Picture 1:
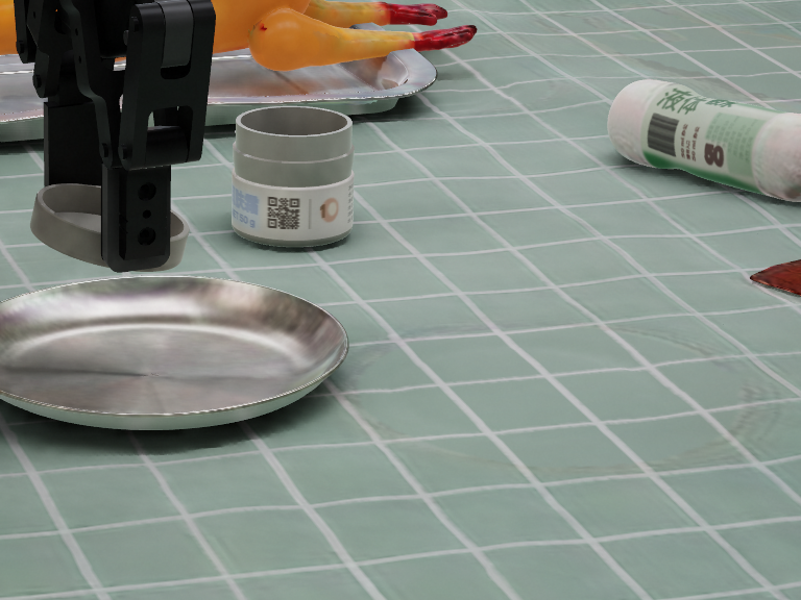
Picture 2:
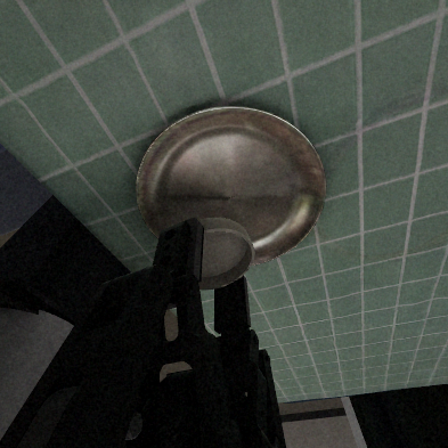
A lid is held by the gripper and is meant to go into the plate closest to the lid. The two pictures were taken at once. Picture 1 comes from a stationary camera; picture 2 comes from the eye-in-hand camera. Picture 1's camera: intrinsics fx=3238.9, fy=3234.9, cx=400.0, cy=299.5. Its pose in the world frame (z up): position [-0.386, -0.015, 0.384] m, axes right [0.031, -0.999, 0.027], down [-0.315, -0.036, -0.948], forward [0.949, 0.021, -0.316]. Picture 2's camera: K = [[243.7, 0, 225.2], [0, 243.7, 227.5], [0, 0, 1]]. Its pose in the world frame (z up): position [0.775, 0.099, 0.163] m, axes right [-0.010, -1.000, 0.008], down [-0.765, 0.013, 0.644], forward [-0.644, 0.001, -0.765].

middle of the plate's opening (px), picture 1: [146, 344]
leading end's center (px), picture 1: [105, 243]
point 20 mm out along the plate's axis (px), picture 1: [147, 289]
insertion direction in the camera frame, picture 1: [-0.03, 0.95, 0.32]
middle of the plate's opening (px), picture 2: [229, 207]
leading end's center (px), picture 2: [210, 249]
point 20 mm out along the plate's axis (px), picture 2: [230, 224]
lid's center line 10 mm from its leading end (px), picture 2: [213, 261]
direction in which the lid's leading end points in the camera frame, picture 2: [-0.23, -0.62, 0.75]
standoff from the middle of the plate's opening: 38.2 mm
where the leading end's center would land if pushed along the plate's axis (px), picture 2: [212, 214]
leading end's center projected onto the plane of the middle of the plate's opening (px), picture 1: [106, 348]

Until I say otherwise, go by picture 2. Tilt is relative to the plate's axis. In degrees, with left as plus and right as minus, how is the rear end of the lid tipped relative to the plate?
-12.7°

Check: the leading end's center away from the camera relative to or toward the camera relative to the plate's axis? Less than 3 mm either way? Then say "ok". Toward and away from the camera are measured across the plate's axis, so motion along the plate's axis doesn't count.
away

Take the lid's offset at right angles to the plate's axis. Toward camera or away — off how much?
6.6 mm away from the camera.

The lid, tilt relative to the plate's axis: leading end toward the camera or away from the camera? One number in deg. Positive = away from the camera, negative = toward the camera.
+1.1

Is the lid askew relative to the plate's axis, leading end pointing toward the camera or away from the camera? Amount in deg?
1.1° away

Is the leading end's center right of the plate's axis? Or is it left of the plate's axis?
left

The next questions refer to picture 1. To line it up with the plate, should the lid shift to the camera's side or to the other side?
the other side

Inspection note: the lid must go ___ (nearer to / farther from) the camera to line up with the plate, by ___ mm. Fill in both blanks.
Farther from, 4.7 mm
